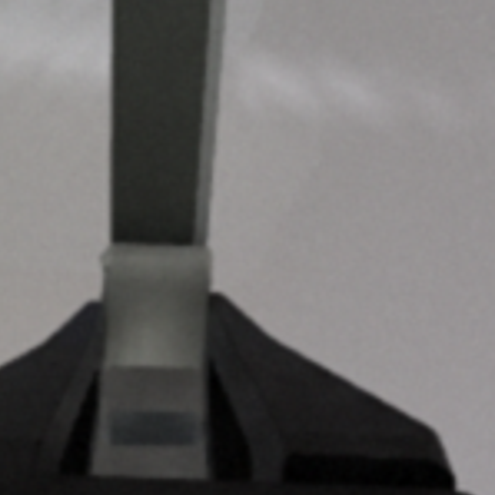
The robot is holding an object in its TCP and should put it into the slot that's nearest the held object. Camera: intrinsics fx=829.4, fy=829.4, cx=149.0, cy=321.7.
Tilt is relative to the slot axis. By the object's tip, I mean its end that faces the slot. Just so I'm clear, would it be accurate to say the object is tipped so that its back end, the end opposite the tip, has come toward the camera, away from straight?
No
